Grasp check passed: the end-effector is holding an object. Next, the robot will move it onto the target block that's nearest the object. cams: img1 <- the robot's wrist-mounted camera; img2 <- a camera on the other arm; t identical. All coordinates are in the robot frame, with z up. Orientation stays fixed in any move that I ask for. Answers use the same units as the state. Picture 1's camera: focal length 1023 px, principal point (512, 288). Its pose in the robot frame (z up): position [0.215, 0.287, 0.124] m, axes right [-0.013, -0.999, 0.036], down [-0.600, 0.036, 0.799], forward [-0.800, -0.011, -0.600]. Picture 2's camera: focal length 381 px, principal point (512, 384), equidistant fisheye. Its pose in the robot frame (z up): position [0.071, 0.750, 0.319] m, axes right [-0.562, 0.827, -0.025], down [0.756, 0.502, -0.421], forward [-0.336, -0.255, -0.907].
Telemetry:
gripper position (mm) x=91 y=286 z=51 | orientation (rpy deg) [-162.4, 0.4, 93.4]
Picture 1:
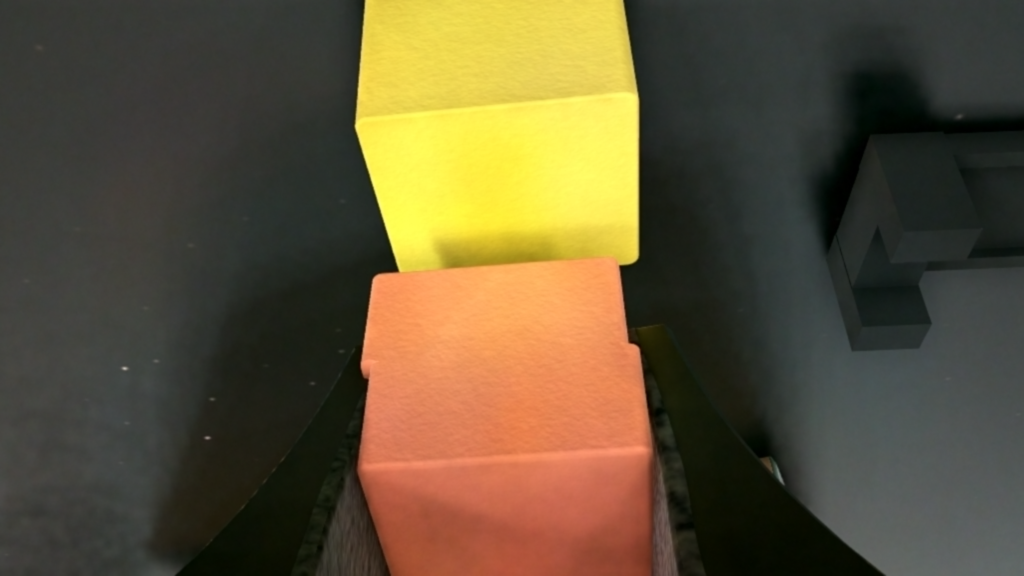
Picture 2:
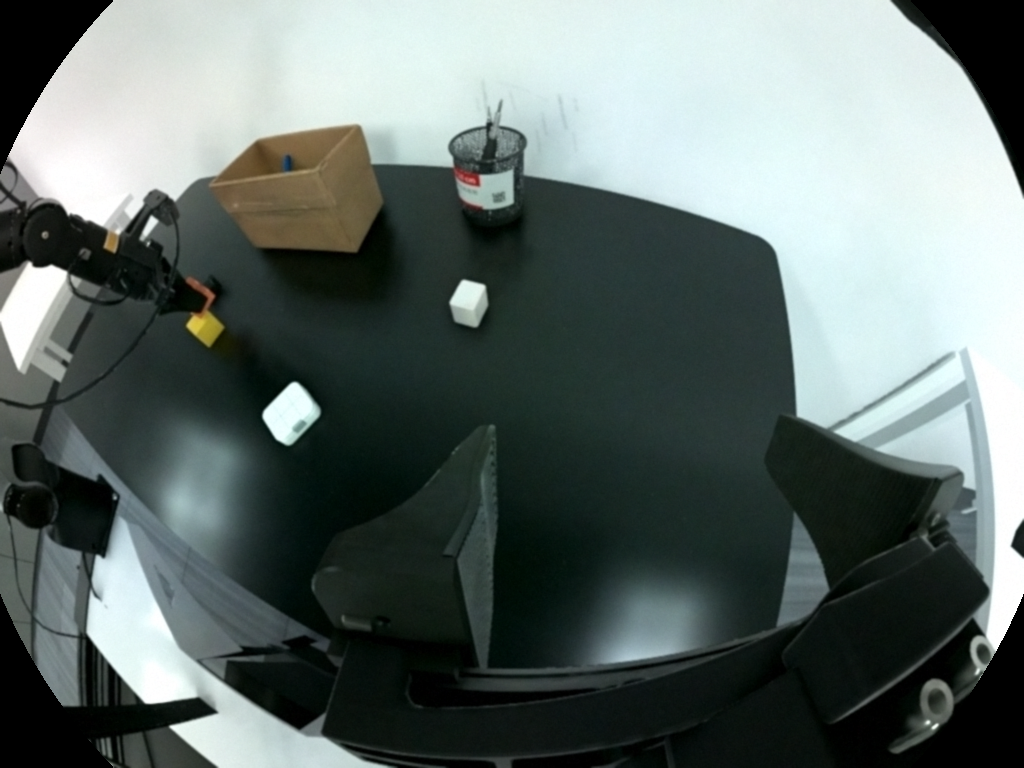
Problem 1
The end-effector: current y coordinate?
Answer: 286 mm
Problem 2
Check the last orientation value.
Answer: [-162.4, 0.4, 93.4]
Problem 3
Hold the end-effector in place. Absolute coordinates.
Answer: x=91 y=286 z=51
